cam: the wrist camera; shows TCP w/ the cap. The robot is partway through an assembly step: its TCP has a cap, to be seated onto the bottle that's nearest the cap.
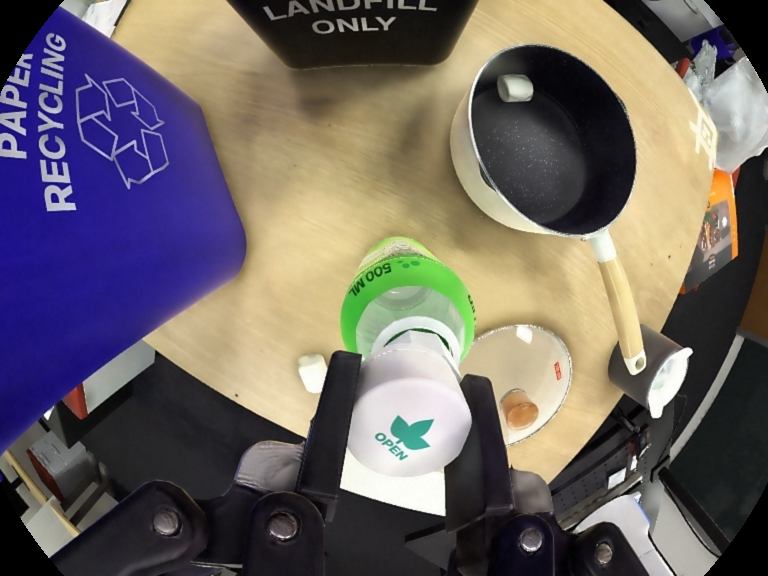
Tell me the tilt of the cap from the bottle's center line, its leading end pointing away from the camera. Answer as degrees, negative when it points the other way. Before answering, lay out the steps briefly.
If it were straight, the cap would be seen about 33° from end-on
It's seen about 30° from end-on
Its tail end leans 33 - 30 = 3° toward the camera, so its leading end points away from the camera
Answer: 3

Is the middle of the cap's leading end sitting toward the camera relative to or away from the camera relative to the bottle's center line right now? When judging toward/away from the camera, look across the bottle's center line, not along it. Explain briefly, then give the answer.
Leading end at (403, 391), bottle at (421, 388)
Gap along the axis ≈ 2.9 mm
Pushed straight on, it lands at (403, 385)
Its miss has a component of 4.9 px toward the camera
Scale that way ≈ 2.8 px/mm
Offset = 4.9 / 2.8 = 1.8 mm
Answer: Toward

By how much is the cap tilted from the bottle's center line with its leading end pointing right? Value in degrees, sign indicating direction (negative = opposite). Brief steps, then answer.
Leading end at (403, 391)
20 mm back along its center line: (408, 433)
If it were straight, that would be at (407, 437)
The difference has a component of 2.2 px right
At about 4.41 px/mm, that's 2.2 / 4.41 = 0.5 mm
Its tail end leans asin(0.5 / 20) = 1° that way, so its leading end points left
Answer: -1

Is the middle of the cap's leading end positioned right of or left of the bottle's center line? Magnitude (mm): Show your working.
Leading end at (403, 391), bottle at (421, 388)
Gap along the axis ≈ 2.9 mm
Pushed straight on, it lands at (403, 385)
Its miss has a component of 17.8 px left
Scale that way ≈ 3.39 px/mm
Offset = 17.8 / 3.39 = 5.3 mm
Answer: Left, 5.3 mm

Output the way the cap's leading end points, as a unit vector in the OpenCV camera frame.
[0.00, -0.17, 0.99]
